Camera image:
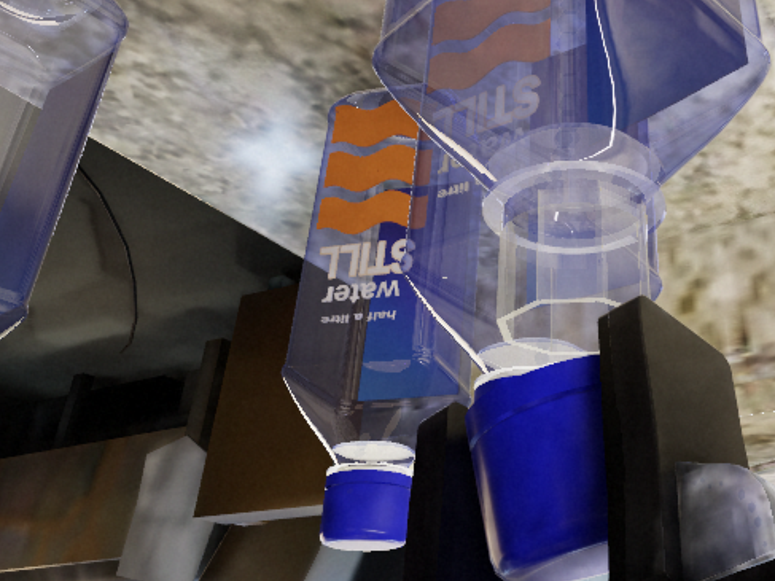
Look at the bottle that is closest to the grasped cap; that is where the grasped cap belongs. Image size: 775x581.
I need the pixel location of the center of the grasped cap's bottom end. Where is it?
(570, 398)
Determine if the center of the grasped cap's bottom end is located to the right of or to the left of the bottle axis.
Left
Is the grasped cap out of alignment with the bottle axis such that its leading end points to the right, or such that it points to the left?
Left
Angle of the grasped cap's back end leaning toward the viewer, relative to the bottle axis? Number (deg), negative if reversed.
2
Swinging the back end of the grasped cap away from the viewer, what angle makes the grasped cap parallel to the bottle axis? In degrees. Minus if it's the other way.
2
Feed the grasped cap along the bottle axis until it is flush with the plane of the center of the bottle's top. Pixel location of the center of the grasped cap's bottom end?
(570, 316)
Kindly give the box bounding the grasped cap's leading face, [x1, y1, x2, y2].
[465, 352, 673, 438]
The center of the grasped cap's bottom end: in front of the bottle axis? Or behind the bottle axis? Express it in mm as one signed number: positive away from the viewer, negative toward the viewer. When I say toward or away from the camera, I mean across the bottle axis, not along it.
-5
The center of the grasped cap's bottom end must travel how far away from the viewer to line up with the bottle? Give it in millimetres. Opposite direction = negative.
5
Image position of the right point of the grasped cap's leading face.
(672, 374)
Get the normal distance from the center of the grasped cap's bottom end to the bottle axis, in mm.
5
